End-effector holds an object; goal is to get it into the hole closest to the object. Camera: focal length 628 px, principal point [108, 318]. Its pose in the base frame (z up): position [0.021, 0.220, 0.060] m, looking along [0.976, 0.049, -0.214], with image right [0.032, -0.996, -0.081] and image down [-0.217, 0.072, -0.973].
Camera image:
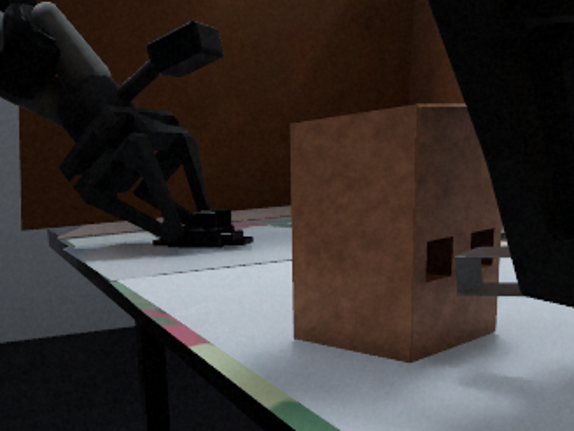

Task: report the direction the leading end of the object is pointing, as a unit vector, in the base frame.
[0.81, 0.58, -0.07]

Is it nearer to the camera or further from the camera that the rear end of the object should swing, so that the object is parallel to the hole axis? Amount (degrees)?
0 degrees

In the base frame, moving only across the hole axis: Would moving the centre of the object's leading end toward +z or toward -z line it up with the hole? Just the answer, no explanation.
+z

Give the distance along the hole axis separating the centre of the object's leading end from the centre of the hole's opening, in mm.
10 mm

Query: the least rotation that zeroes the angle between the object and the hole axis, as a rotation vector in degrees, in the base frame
[2, -3, -1]

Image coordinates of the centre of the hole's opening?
[439, 259]

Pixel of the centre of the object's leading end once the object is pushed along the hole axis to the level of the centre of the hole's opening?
[429, 267]

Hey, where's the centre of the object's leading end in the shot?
[467, 270]

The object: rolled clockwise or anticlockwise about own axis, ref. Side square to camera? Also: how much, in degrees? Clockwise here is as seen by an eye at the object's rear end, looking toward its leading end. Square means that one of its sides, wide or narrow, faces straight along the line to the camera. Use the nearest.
Anticlockwise, 13 degrees

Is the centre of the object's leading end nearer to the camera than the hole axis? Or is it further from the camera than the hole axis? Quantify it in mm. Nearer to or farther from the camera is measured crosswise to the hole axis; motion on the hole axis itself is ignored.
Nearer, 5 mm

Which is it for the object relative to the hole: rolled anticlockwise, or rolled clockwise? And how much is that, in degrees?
Anticlockwise, 5 degrees

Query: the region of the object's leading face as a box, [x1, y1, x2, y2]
[453, 246, 480, 295]
